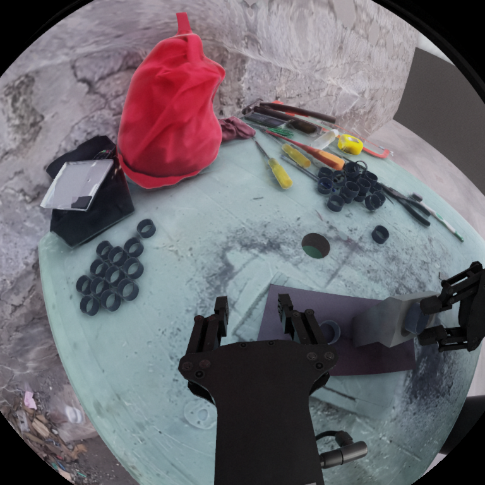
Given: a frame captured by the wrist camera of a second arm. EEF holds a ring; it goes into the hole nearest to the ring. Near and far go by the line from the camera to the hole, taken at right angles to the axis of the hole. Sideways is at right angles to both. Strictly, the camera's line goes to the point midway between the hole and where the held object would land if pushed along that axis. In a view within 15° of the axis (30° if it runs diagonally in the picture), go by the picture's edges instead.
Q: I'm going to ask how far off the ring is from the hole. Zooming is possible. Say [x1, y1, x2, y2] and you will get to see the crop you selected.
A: [350, 270, 450, 370]
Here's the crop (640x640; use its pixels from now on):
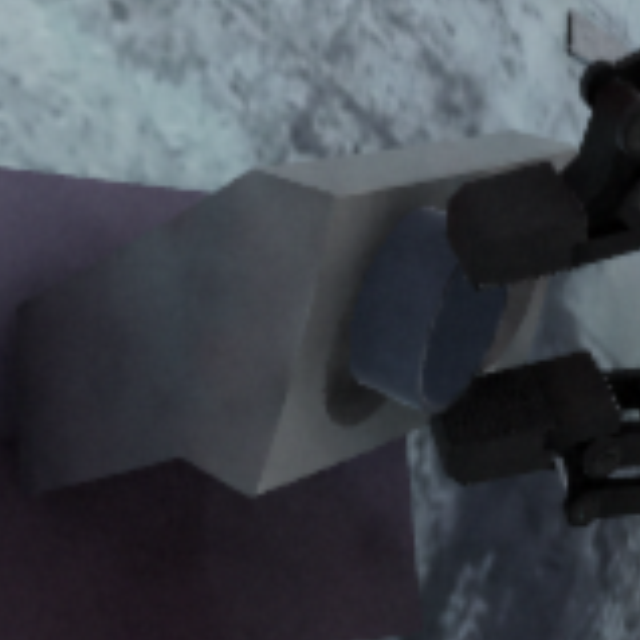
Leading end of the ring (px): [399, 297]
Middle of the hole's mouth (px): [382, 331]
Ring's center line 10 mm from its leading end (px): [446, 315]
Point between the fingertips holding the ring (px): [447, 344]
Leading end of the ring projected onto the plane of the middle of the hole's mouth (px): [398, 296]
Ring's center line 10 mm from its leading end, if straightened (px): [446, 314]

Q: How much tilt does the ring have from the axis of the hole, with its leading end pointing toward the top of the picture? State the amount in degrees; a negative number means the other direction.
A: 0.5
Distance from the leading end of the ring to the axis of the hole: 0.6 cm
